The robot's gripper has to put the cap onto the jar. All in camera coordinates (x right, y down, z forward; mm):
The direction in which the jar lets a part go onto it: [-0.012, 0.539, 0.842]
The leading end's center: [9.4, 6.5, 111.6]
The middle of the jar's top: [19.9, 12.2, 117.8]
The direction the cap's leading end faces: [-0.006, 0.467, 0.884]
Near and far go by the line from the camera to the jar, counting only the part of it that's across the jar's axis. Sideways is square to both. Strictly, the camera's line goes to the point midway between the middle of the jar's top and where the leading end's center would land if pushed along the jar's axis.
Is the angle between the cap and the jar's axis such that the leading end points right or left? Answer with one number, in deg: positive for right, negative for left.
-1
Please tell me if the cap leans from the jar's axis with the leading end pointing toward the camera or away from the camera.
away
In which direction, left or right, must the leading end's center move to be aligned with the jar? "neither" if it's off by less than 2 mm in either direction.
right
